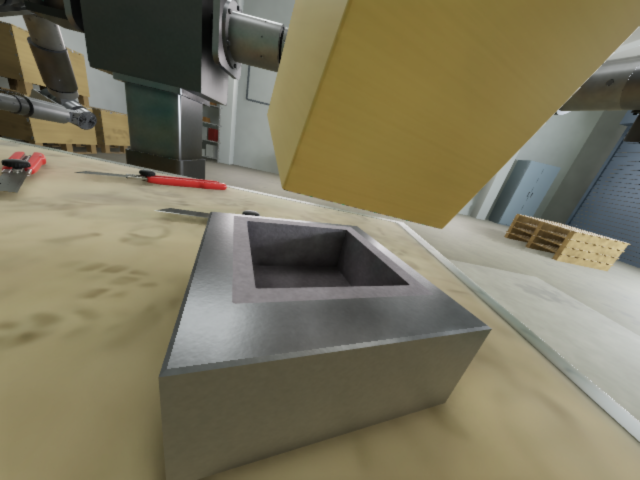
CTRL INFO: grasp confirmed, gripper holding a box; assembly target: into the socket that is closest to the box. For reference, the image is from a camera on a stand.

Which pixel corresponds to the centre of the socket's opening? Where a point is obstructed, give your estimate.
(317, 248)

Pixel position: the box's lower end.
(346, 167)

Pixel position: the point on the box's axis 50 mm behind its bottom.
(406, 52)

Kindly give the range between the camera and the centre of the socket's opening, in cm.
14.4 cm

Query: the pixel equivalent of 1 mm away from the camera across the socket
0.6

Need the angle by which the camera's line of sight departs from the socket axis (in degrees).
67°

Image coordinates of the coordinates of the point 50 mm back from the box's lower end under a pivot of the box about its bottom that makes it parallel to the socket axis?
(375, 51)

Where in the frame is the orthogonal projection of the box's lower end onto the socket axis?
(336, 164)

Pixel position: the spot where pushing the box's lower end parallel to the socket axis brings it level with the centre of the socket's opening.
(325, 256)

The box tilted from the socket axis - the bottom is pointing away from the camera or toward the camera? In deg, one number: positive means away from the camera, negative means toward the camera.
16

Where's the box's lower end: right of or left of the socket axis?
Right

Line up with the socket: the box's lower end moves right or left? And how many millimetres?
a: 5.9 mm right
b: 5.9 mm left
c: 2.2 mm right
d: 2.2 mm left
b

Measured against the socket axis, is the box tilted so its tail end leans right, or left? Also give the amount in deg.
Right, 13°

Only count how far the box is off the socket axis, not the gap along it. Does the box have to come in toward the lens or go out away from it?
out

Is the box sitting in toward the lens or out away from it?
in
